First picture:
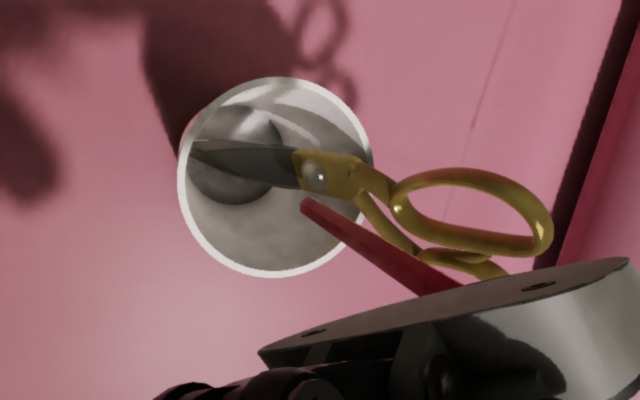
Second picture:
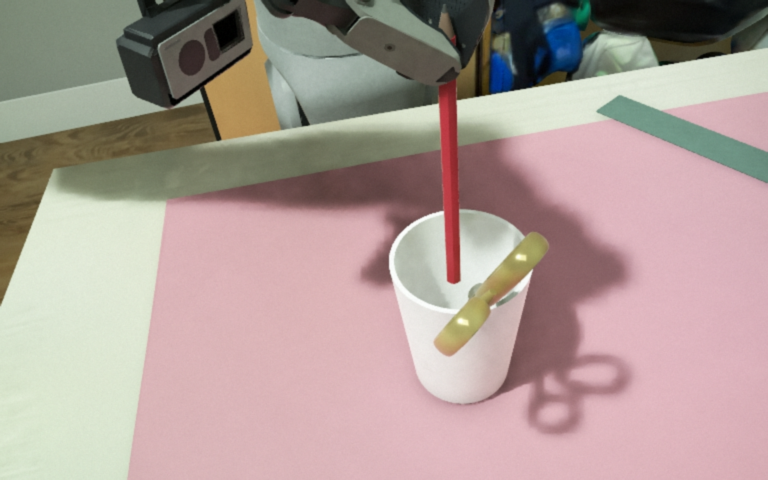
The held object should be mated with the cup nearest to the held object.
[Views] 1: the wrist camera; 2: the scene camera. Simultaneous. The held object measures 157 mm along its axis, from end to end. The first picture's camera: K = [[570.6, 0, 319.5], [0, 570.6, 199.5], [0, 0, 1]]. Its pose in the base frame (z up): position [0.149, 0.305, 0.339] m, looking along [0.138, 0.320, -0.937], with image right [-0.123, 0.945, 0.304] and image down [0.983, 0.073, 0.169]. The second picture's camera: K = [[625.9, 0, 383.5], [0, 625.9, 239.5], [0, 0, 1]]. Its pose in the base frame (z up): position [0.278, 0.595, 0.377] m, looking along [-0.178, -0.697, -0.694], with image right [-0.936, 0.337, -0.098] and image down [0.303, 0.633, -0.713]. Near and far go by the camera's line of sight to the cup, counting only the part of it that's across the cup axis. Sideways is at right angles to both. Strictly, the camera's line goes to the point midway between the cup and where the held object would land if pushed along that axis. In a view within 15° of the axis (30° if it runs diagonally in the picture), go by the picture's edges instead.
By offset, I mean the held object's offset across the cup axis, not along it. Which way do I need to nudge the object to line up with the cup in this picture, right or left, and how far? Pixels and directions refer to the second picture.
Right, 3.9 mm
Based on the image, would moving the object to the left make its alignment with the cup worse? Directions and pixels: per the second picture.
Yes
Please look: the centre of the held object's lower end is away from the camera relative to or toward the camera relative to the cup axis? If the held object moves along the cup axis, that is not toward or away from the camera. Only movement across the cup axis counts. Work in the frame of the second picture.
toward
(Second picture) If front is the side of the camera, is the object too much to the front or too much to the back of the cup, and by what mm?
Too much to the front, 16.2 mm.
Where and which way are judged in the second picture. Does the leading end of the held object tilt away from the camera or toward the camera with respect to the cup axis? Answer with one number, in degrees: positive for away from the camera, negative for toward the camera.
-1.0
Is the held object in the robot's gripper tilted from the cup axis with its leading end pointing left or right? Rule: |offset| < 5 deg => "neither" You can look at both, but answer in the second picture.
neither
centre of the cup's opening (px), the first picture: [280, 179]
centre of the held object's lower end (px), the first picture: [308, 206]
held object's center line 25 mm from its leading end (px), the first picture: [326, 217]
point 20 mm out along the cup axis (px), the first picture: [293, 187]
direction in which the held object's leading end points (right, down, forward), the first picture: [-0.29, -0.16, 0.94]
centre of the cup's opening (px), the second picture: [460, 258]
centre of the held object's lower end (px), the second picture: [453, 278]
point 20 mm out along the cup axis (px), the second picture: [459, 233]
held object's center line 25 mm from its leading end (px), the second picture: [452, 246]
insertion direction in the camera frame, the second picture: [0.10, 0.71, 0.69]
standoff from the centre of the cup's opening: 0.2 mm
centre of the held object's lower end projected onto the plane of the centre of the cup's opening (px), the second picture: [453, 278]
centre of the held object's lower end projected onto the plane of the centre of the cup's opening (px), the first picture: [308, 206]
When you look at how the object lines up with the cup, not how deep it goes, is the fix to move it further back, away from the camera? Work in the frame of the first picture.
No
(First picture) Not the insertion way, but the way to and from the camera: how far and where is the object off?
16.3 mm too far from the camera
